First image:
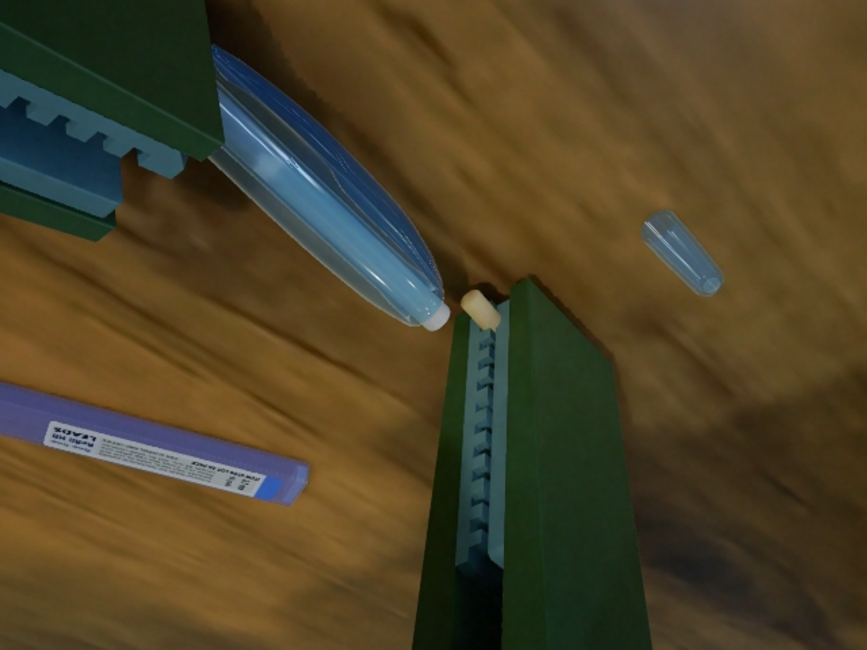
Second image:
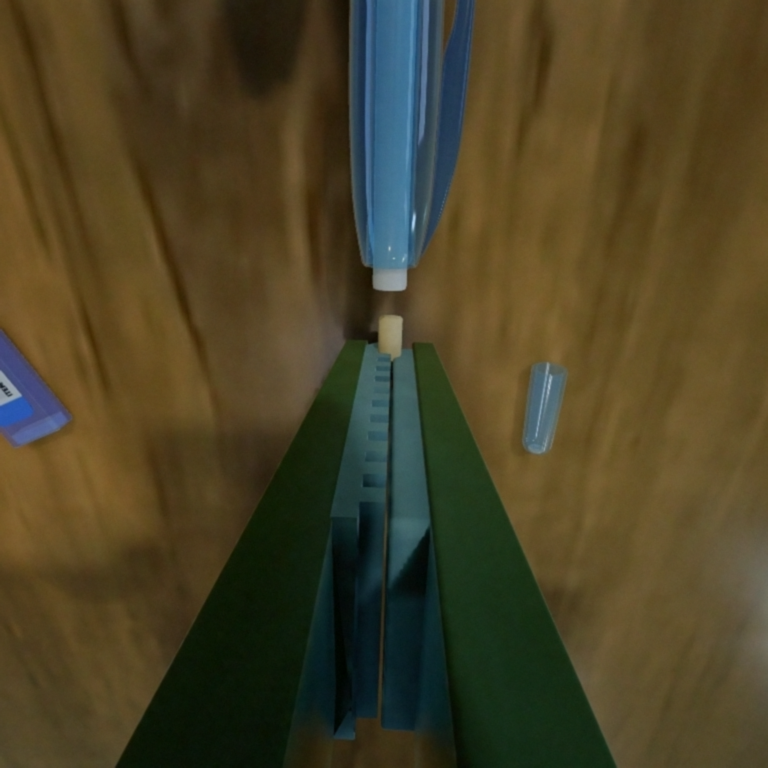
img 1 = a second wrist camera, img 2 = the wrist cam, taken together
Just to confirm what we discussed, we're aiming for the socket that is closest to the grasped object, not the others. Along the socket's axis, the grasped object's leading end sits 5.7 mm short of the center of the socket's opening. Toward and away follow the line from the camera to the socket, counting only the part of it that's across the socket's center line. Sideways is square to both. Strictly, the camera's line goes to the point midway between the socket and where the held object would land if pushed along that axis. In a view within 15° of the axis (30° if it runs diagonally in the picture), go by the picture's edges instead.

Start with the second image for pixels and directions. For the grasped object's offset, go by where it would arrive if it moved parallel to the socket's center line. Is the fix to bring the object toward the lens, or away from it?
Toward the lens, 9.5 mm.
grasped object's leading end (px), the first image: (468, 297)
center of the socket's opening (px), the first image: (438, 319)
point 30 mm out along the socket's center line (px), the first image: (562, 432)
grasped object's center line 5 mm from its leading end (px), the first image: (488, 319)
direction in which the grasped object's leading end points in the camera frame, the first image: [-0.62, -0.65, -0.43]
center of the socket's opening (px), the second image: (389, 288)
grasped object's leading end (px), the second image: (390, 316)
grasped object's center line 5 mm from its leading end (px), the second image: (389, 349)
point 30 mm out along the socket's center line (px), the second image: (385, 490)
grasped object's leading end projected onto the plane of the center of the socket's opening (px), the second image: (391, 277)
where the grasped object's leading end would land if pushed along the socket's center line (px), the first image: (444, 273)
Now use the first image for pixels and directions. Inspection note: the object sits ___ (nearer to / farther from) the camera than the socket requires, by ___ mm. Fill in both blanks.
Farther from, 7.9 mm
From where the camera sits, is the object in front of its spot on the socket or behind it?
behind
